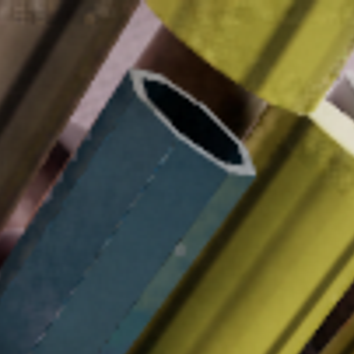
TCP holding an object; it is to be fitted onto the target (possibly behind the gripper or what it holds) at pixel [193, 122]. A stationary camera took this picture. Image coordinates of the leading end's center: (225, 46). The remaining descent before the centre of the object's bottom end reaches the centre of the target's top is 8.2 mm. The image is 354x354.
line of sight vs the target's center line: 76°
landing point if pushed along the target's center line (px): (176, 117)

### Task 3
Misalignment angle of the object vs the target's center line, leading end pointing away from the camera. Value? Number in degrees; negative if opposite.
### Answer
0

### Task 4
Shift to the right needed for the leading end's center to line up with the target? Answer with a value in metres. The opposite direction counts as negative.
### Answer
0.002

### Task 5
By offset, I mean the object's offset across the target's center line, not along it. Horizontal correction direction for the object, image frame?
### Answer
right

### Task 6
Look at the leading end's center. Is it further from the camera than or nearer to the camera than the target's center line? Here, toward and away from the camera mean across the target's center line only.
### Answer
nearer

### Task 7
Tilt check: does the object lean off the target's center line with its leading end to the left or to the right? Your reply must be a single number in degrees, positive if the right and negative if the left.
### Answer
3
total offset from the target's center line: 0.003 m
